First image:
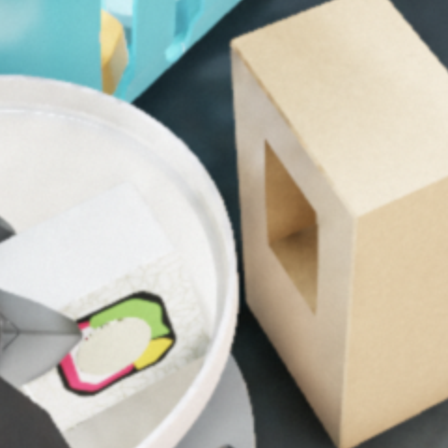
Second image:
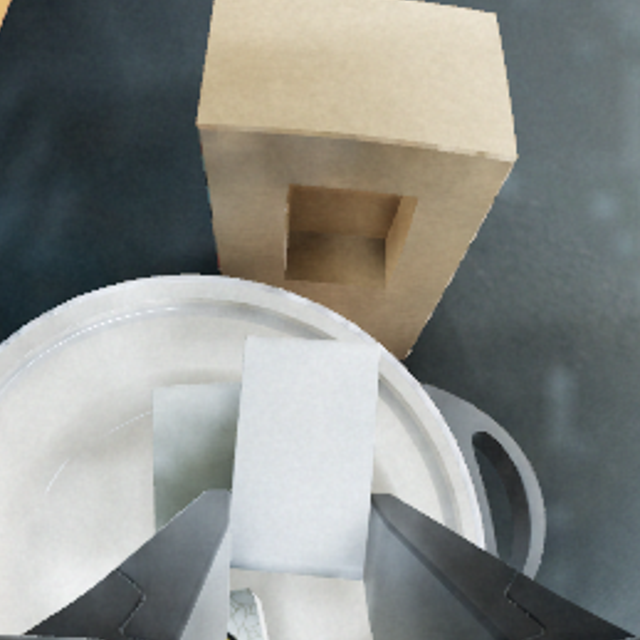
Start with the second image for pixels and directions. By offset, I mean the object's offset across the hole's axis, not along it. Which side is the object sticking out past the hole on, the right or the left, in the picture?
left
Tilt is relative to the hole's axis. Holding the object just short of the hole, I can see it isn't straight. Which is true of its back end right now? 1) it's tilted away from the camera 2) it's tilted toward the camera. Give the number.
1
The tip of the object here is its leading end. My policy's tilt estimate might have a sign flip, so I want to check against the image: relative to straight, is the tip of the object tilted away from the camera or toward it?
The tip is tilted toward the camera.
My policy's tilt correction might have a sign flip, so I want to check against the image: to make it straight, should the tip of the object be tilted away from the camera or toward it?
The tip should be tilted away from the camera.
